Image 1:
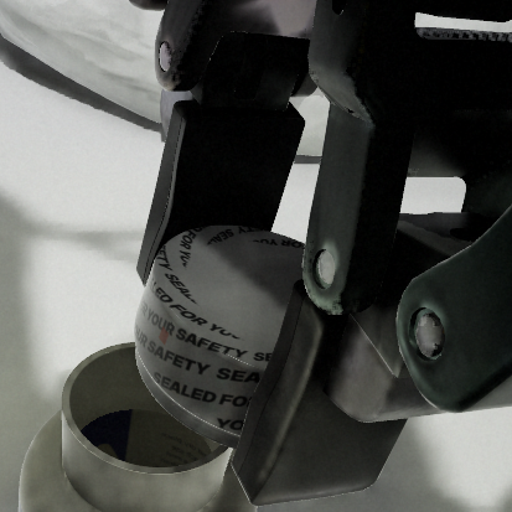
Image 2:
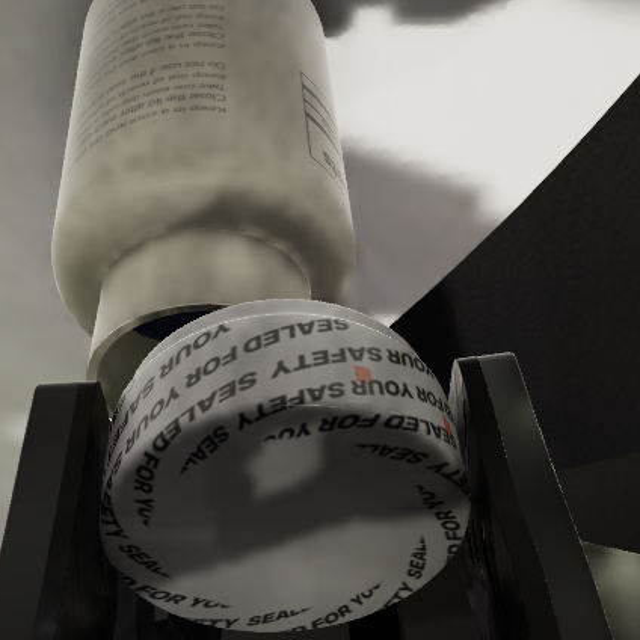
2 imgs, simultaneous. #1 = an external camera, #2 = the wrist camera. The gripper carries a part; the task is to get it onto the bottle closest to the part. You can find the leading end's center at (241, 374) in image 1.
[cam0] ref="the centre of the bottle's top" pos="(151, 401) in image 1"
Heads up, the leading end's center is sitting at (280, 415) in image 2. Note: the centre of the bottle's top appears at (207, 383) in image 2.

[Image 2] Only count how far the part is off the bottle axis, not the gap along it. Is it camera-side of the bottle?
Yes.
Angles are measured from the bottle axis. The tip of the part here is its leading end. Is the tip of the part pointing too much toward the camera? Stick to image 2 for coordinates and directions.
No
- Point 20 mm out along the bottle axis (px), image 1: (165, 318)
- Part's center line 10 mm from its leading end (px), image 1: (259, 329)
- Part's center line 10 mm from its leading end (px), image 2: (285, 480)
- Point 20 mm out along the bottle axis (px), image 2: (207, 511)
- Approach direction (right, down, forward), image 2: [-0.08, -0.75, 0.66]
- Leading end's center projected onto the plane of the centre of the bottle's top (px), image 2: (275, 328)
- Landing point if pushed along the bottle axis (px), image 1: (228, 431)
